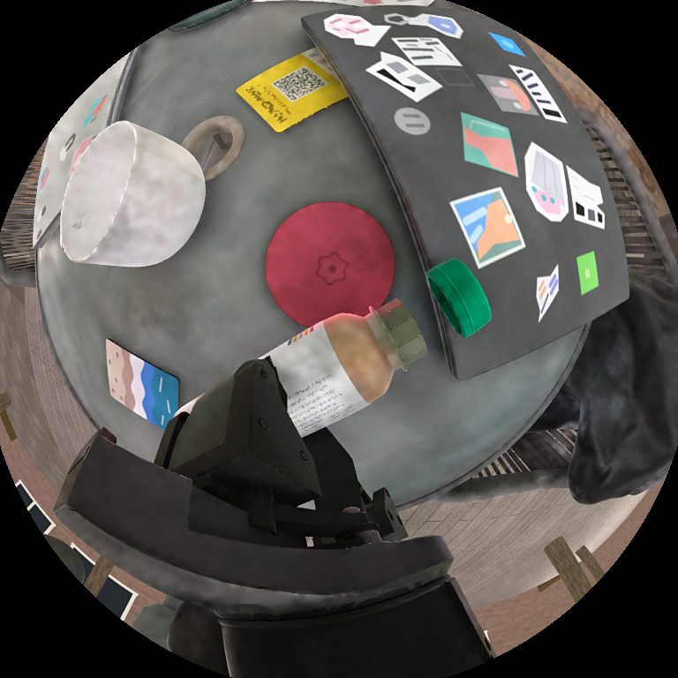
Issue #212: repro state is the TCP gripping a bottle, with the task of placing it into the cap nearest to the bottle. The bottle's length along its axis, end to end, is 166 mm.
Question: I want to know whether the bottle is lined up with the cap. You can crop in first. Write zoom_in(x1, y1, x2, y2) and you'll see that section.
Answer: zoom_in(240, 210, 530, 500)
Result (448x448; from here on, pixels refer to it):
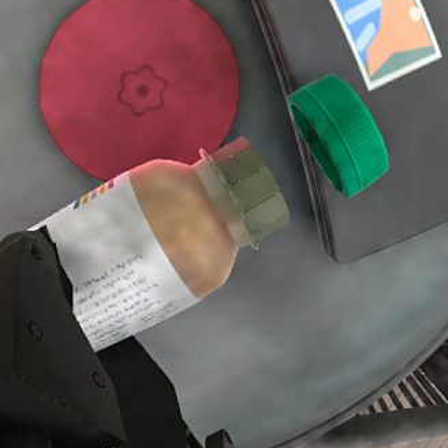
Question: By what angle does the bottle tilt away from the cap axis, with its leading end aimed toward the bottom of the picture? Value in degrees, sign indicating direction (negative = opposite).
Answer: 0
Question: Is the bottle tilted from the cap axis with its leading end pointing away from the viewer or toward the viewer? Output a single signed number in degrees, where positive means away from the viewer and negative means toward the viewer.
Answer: 10
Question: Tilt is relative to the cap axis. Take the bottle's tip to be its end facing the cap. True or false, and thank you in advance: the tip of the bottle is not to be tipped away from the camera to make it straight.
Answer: True
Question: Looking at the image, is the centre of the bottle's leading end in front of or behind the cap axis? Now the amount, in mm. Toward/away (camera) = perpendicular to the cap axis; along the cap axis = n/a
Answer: Can't tell exactly from this view: somewhere between 0.0 mm and 14.0 mm behind. I'd look again from closer, or from another side.
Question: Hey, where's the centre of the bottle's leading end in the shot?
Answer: (264, 179)
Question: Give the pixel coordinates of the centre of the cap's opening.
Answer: (317, 147)
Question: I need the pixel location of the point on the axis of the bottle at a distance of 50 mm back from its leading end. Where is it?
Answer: (142, 248)
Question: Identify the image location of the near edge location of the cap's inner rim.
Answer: (324, 143)
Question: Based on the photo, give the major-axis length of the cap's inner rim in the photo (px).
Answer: 100 px
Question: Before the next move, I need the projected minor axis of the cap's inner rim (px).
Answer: 14 px
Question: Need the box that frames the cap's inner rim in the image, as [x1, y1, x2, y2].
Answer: [291, 104, 342, 191]
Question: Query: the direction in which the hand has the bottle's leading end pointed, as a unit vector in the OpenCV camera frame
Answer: [0.86, -0.49, -0.12]
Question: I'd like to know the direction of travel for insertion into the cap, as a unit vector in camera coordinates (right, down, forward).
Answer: [0.82, -0.49, -0.29]
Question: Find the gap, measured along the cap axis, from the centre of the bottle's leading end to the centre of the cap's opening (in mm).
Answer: 21.5 mm
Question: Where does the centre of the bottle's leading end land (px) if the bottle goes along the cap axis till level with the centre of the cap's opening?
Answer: (315, 148)
